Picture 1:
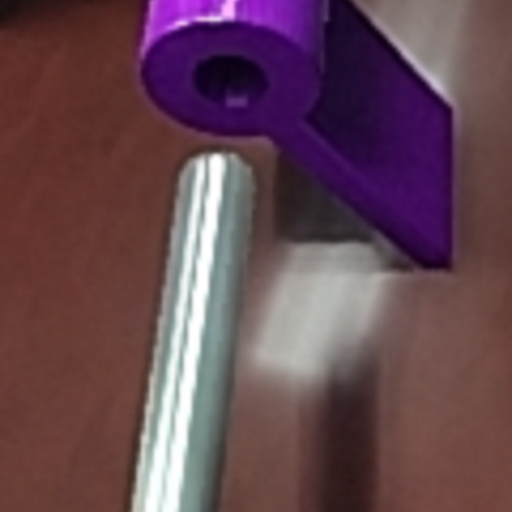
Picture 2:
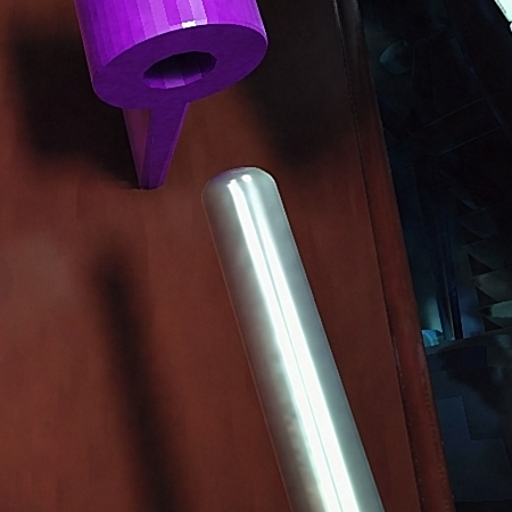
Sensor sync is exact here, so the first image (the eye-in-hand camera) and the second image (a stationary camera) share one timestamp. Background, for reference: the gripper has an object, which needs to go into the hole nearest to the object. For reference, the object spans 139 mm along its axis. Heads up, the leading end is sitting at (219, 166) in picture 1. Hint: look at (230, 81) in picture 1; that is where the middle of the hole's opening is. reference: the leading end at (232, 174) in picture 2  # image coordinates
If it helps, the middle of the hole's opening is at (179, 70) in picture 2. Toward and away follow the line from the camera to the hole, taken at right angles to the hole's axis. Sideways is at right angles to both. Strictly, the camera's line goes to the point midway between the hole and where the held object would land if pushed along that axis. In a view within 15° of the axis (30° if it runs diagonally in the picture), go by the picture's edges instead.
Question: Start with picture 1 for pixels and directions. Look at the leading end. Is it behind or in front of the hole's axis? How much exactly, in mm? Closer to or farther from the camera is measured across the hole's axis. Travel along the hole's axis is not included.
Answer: in front, 4.0 mm
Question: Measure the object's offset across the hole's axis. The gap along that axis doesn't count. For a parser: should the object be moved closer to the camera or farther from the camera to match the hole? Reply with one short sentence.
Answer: It should be moved farther from the camera.
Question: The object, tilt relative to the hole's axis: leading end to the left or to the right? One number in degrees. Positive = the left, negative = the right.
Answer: 0
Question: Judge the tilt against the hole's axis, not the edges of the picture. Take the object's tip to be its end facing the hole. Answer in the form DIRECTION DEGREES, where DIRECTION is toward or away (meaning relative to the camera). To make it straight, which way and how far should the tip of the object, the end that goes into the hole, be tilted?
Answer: toward 2
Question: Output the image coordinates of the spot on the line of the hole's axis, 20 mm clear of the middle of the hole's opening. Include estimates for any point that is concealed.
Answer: (215, 192)
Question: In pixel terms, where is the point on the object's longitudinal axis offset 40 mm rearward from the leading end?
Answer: (186, 427)
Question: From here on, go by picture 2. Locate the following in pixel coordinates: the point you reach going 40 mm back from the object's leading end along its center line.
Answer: (327, 481)
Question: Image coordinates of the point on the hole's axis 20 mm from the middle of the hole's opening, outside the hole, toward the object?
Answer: (211, 194)
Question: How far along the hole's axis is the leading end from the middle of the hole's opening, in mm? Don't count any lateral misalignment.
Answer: 18.6 mm
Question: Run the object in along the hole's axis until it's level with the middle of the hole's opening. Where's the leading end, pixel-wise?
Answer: (200, 57)
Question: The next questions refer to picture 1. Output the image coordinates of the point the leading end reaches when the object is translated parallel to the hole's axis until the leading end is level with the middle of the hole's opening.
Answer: (232, 62)
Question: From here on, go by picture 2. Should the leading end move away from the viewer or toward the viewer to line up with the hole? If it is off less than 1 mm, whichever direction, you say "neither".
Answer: away
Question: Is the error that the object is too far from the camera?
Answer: No
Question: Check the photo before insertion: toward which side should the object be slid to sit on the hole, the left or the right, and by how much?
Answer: The left, 3.4 mm
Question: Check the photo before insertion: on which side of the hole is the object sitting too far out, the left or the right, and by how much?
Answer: The right, 3.4 mm
